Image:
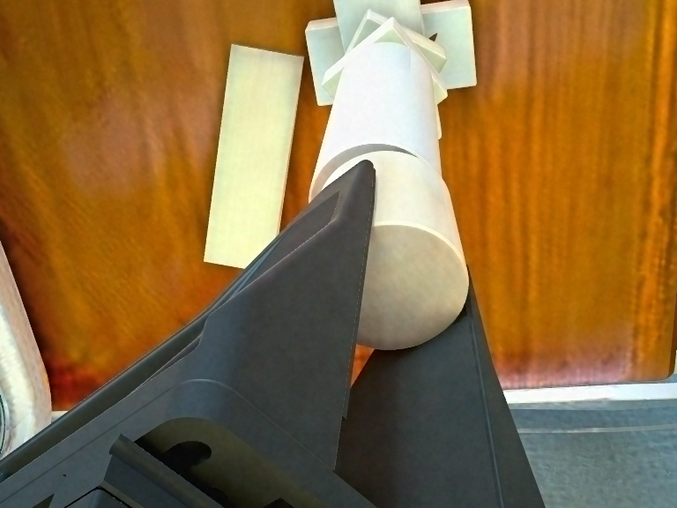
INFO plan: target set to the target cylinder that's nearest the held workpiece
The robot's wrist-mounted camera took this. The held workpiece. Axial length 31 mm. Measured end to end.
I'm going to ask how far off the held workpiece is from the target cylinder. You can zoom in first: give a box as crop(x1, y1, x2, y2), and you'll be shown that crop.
crop(210, 40, 490, 320)
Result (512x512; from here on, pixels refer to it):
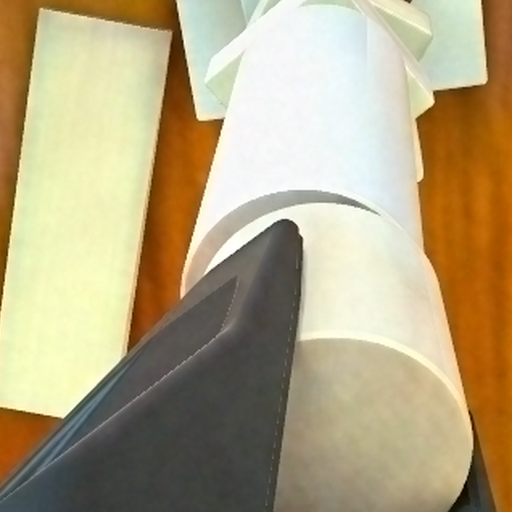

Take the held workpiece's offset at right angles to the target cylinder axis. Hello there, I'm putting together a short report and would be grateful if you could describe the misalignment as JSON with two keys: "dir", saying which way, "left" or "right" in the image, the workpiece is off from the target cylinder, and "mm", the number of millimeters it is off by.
{"dir": "right", "mm": 1.8}

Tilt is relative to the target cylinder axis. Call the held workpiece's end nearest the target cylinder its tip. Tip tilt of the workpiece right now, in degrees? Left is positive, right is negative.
+4°

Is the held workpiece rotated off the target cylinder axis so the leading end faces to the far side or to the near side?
near side

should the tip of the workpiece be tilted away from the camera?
yes
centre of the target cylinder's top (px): (303, 302)
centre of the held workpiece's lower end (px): (318, 311)
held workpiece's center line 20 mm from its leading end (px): (326, 402)
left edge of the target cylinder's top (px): (179, 295)
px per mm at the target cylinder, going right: 8.2
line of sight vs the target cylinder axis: 25 degrees
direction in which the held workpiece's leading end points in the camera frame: [0.00, -0.54, 0.84]
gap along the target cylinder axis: 2.9 mm
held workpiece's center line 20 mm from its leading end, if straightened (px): (314, 392)
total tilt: 5 degrees
